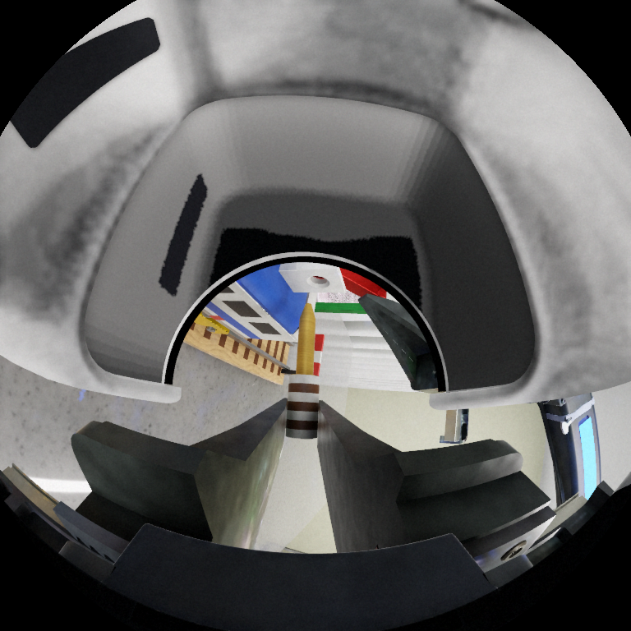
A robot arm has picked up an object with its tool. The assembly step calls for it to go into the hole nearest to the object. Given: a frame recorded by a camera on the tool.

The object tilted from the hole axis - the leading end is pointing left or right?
Left
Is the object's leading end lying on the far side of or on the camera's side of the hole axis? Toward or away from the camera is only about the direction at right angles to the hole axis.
Far side
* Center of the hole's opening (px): (318, 282)
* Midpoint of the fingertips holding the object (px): (301, 412)
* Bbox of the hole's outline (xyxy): [308, 276, 328, 287]
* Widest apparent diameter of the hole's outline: 20 px
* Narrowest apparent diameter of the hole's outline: 10 px
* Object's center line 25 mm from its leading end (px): (305, 353)
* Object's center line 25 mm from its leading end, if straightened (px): (298, 352)
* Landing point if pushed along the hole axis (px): (312, 286)
